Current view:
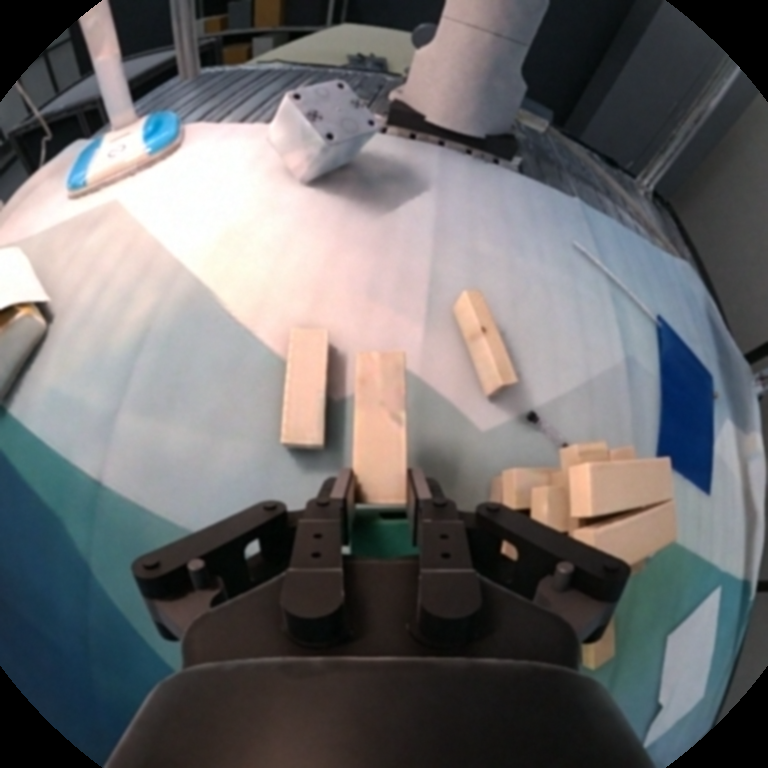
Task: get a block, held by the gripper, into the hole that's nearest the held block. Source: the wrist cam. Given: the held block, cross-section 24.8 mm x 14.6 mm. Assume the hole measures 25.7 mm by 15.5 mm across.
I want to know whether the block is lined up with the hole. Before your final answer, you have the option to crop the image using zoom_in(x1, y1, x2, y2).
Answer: zoom_in(240, 280, 530, 570)
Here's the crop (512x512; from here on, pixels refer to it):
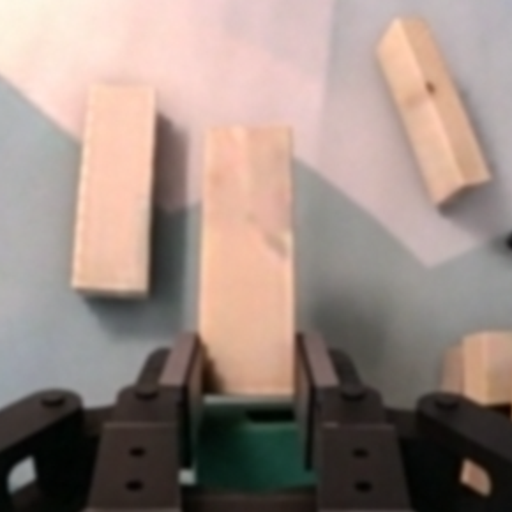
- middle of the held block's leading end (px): (248, 395)
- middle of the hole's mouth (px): (294, 415)
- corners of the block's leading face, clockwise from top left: (197, 395), (206, 394), (295, 395), (295, 395)
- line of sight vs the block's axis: 89°
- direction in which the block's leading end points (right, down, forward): [-0.01, 0.94, -0.35]
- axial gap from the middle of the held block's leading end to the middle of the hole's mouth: 6.4 mm
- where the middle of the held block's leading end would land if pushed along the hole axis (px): (247, 418)
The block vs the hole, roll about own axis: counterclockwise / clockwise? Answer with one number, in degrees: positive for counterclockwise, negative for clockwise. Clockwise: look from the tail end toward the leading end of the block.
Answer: -13
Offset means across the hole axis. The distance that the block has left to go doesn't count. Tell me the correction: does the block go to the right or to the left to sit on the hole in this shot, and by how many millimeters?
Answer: To the right, 12.5 millimeters
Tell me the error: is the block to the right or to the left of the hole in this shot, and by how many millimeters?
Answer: To the left, 12.5 millimeters
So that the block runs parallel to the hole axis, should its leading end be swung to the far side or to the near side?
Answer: far side
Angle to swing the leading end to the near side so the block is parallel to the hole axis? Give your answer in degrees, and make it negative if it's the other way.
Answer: -11
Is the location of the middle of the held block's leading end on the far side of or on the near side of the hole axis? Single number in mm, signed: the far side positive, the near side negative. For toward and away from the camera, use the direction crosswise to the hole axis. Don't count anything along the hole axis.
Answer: -4.8
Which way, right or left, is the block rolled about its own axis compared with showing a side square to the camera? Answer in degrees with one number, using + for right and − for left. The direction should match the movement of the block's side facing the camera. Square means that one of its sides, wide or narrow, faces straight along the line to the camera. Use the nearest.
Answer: -5
